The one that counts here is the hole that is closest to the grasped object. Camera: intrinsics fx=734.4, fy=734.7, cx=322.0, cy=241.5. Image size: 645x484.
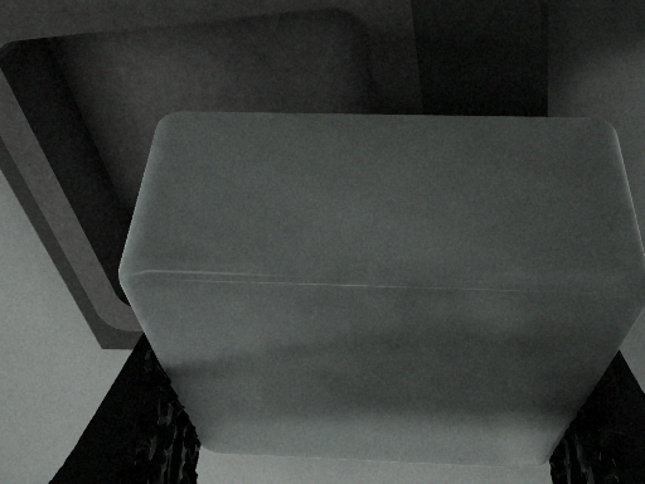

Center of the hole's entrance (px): [217, 188]
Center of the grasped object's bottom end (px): [377, 248]
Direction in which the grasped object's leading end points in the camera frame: [0.06, -0.82, 0.57]
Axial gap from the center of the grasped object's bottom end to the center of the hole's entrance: 9.9 mm
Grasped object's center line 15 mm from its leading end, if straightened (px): [364, 318]
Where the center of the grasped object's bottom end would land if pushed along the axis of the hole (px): [384, 209]
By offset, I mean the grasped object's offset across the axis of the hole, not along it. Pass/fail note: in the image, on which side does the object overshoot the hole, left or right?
Right
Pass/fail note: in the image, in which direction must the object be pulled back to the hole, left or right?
Left
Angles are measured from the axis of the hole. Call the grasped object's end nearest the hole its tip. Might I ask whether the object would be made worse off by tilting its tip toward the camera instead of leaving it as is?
Yes
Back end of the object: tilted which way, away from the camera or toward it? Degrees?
Away from the camera, 11°
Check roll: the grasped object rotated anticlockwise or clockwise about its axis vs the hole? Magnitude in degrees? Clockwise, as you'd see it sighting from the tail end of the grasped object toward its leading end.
10° clockwise
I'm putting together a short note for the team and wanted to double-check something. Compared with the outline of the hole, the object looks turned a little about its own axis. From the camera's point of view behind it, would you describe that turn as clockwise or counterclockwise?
Clockwise
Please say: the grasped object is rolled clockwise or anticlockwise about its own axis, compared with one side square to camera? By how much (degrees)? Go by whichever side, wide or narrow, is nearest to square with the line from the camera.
0°
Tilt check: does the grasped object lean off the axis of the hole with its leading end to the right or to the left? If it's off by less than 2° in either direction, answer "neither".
Left
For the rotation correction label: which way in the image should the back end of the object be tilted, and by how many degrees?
Left, 10°
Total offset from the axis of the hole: 29.1 mm
